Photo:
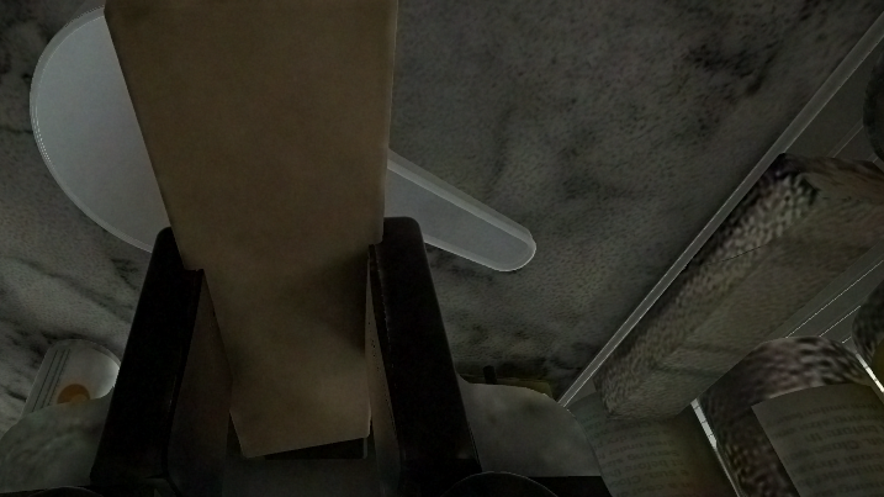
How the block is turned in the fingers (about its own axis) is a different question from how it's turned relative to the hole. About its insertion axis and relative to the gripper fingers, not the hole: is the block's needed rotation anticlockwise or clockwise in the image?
clockwise
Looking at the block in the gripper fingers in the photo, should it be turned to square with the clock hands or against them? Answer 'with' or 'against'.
with
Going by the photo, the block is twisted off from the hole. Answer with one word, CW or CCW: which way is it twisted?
CCW
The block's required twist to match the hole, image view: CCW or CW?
CW
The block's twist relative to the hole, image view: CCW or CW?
CCW
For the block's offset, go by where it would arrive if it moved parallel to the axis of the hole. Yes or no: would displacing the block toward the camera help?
No
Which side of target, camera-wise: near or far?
Near.
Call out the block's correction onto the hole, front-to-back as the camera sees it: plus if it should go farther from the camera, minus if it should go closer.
+1.6 mm
